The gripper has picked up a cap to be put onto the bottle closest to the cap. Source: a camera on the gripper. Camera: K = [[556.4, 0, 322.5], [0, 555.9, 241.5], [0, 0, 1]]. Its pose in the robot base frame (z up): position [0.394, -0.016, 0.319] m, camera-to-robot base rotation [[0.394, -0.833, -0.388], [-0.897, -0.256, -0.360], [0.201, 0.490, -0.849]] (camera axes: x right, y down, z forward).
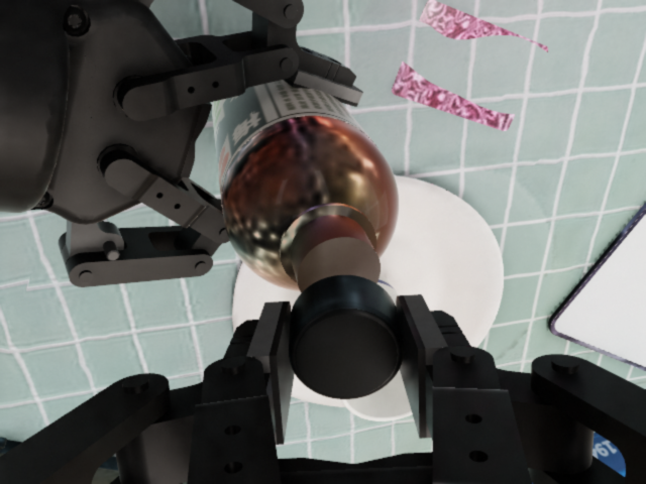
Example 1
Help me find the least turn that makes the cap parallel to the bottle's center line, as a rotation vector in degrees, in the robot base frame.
[12, 0, 0]
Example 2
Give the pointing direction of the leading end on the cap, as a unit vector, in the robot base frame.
[0.01, -0.20, -0.98]
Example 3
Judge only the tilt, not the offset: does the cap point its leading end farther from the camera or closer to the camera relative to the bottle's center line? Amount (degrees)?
farther, 8°
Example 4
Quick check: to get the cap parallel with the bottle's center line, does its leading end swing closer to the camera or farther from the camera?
closer
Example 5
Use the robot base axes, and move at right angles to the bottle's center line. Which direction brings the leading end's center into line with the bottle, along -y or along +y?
+y
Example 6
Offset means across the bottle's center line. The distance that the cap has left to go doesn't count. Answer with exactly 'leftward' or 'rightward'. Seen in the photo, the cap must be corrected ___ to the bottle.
rightward
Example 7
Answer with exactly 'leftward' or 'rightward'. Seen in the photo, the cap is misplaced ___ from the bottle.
leftward
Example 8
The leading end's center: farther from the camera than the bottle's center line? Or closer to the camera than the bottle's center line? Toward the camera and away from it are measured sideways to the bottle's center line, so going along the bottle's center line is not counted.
farther
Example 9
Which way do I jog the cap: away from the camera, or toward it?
toward
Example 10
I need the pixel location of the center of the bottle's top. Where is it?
[339, 274]
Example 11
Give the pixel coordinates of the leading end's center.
[343, 321]
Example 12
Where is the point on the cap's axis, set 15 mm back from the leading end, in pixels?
[346, 353]
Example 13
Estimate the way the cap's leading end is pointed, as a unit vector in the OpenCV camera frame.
[-0.01, -0.43, 0.90]
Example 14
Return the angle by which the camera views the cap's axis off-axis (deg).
34°
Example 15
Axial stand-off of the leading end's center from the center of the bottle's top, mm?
10.1 mm
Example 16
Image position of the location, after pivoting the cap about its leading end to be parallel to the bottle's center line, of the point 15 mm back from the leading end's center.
[357, 356]
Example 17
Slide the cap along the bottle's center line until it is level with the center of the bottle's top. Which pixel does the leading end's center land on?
[335, 300]
